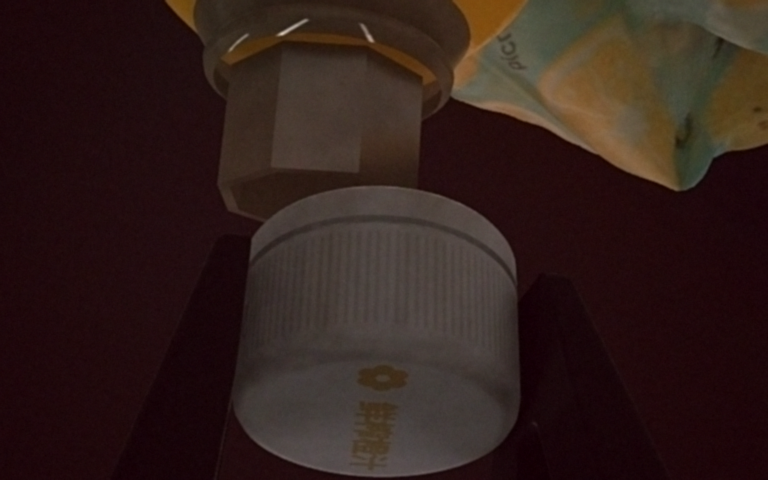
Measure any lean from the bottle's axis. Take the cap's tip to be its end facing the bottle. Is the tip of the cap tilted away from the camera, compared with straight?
Yes
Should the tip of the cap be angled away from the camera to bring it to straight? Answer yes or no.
no
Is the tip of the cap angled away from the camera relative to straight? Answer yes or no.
yes
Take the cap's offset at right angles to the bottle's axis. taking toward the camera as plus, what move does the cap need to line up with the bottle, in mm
-6.1 mm
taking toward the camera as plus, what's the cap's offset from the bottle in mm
+6.1 mm
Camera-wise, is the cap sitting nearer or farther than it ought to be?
nearer
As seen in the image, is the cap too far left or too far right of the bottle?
Too far right
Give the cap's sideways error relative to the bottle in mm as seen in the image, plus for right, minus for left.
+8.0 mm
